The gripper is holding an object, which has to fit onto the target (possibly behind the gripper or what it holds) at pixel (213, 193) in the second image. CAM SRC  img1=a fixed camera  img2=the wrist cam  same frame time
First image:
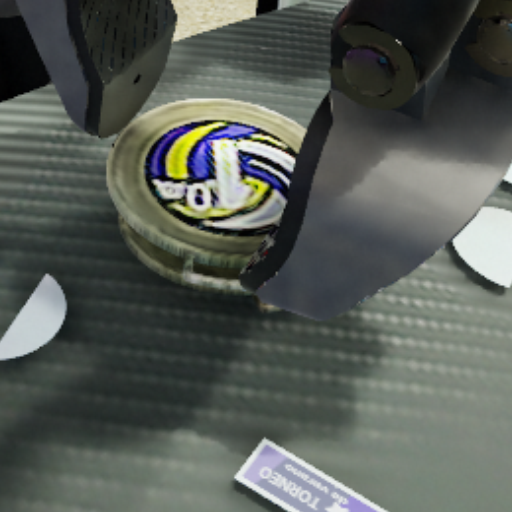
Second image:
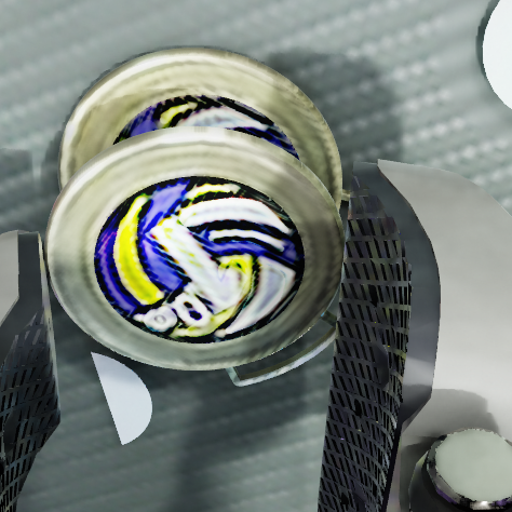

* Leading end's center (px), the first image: [227, 188]
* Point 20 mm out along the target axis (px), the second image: [197, 275]
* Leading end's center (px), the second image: [206, 264]
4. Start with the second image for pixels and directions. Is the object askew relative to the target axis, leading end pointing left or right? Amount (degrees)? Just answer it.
6° left
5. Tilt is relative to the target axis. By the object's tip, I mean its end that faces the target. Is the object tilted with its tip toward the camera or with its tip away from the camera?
It's tilted 3° with its tip toward the camera.
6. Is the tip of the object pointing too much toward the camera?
Yes
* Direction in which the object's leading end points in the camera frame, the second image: [-0.03, -0.59, 0.81]
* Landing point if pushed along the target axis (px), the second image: [213, 226]
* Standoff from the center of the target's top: 10 mm
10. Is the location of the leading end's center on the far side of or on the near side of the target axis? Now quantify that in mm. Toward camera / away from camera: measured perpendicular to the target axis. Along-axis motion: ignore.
5 mm to the far side
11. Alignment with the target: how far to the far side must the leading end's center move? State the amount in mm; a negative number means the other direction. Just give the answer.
-5
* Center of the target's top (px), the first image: [237, 216]
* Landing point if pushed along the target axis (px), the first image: [223, 232]
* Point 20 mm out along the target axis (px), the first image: [248, 120]
